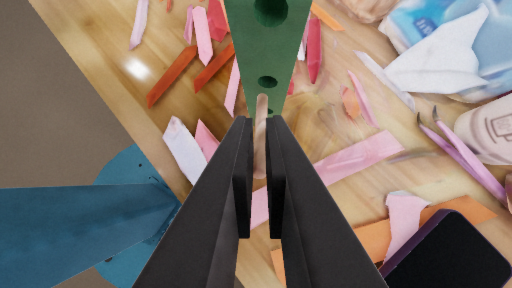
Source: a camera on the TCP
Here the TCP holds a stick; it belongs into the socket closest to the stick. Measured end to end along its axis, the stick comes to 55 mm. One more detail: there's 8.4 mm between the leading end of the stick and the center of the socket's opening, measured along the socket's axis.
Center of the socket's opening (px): (267, 82)
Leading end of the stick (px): (262, 97)
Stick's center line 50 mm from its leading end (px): (259, 166)
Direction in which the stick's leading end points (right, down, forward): [0.05, -0.82, 0.57]
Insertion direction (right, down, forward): [0.14, -0.97, 0.21]
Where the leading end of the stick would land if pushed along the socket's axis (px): (264, 85)
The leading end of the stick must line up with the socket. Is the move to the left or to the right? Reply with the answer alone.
Right
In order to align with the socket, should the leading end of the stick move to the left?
No
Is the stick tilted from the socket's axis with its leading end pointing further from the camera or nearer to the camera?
Further
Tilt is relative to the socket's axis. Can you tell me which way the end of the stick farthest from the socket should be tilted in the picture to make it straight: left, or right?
Left
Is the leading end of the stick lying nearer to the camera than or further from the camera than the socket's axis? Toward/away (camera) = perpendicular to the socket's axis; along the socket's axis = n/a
Further
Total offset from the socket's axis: 4 mm
